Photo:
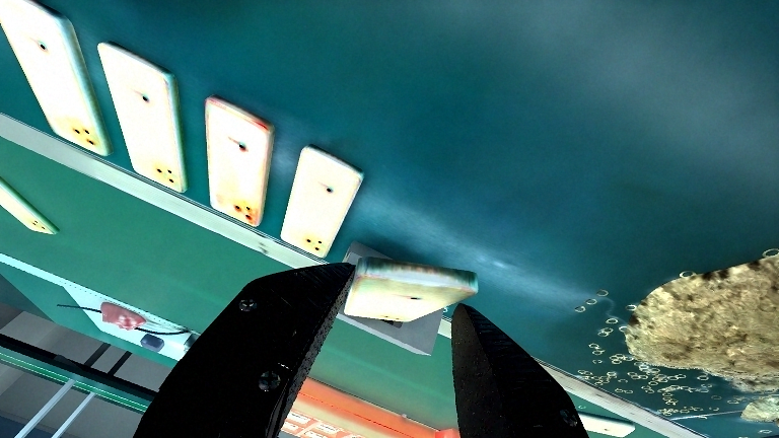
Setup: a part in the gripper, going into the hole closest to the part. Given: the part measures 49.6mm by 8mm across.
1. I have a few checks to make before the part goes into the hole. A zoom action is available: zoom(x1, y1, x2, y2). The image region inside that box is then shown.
zoom(300, 178, 560, 438)
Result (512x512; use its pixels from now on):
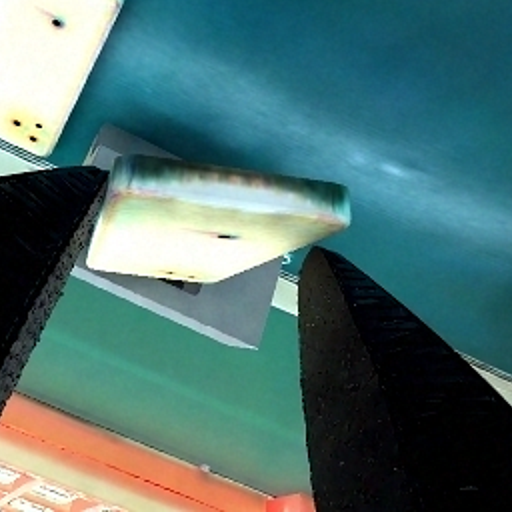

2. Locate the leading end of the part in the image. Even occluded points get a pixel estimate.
(151, 265)

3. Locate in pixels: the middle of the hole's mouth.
(144, 259)

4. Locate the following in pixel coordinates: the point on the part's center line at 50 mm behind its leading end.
(174, 245)

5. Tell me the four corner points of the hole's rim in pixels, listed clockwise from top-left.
(91, 222), (205, 275), (197, 297), (81, 243)

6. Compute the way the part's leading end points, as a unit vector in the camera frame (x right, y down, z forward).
[-0.18, 0.41, 0.90]

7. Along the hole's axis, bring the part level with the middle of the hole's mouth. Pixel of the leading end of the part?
(147, 266)

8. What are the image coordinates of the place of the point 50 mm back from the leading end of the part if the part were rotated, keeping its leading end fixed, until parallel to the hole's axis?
(196, 254)

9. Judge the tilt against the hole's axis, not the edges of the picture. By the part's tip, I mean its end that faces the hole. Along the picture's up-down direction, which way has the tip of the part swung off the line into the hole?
Downward

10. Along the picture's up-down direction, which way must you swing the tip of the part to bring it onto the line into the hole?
Upward

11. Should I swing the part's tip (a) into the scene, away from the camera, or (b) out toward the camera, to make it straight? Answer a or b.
b

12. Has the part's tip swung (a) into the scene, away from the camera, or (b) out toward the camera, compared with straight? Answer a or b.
a

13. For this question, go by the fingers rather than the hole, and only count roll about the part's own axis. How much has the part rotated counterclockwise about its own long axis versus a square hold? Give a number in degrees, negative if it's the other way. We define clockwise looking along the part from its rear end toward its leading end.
12

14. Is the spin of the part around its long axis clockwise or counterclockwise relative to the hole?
Counterclockwise

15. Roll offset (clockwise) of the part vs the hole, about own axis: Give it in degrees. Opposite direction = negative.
-16

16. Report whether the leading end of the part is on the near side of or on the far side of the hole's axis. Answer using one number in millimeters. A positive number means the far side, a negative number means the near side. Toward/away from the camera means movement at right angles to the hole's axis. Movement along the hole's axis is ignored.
1
